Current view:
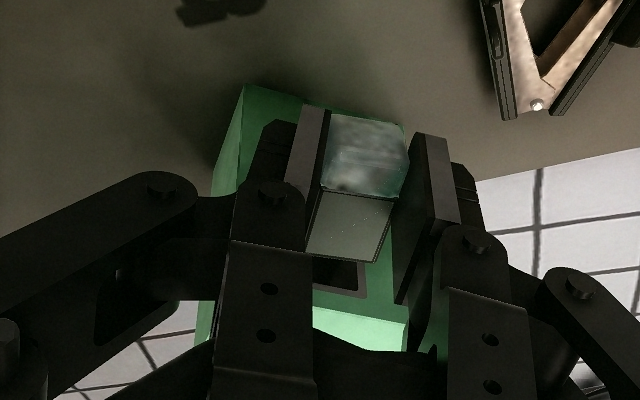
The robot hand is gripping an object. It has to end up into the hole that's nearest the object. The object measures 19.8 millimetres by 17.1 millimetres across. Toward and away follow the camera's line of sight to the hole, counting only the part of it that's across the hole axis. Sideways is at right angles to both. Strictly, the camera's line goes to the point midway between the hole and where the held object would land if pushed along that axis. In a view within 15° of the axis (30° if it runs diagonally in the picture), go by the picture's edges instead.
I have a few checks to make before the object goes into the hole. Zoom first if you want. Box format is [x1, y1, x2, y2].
[250, 100, 490, 340]
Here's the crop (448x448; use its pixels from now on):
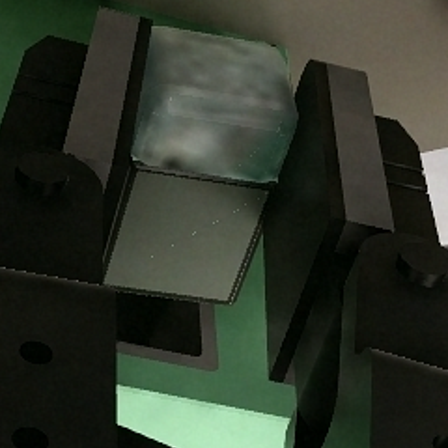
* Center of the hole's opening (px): (124, 286)
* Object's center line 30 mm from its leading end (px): (217, 79)
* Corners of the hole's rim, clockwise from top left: (49, 217), (195, 250), (202, 358), (46, 326)
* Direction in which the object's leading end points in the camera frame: [-0.23, 0.76, 0.61]
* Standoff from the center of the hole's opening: 6 mm
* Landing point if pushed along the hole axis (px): (143, 284)
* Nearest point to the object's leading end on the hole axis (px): (139, 259)

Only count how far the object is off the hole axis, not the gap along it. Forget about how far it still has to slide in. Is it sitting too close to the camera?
No

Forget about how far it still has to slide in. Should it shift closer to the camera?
Yes

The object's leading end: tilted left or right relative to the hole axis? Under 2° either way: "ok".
Right

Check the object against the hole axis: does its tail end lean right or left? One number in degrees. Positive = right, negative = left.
-9

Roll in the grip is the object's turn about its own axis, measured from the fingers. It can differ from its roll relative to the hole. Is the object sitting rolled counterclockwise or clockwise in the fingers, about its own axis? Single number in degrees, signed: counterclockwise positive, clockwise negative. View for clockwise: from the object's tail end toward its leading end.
+9

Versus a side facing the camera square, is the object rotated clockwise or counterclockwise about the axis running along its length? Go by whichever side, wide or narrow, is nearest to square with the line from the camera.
Counterclockwise

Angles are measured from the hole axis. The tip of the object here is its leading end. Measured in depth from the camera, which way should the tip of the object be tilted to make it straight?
Away from the camera
